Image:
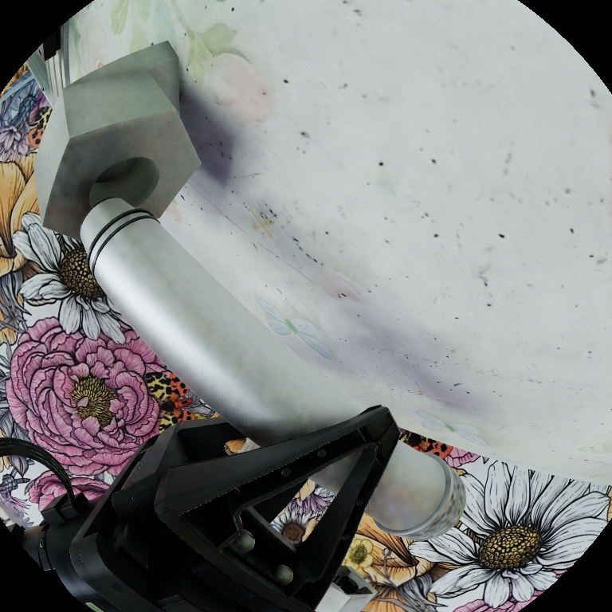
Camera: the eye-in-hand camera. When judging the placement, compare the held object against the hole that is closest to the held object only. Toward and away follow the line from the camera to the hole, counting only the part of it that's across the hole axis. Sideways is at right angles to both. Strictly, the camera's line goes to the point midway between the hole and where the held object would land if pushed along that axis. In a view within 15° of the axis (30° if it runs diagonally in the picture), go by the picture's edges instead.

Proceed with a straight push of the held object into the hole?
Not yet. Swing the held object's tail end 12° left, pivoting on its leading end. Shift the held object 15 mm right. Then push it straight in.
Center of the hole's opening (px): (125, 188)
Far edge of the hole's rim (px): (132, 209)
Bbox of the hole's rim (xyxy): [89, 156, 159, 215]
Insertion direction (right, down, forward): [-0.57, -0.82, -0.04]
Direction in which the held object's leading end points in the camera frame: [-0.71, -0.69, -0.13]
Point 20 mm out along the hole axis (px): (139, 219)
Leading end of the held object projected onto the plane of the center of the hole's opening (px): (96, 203)
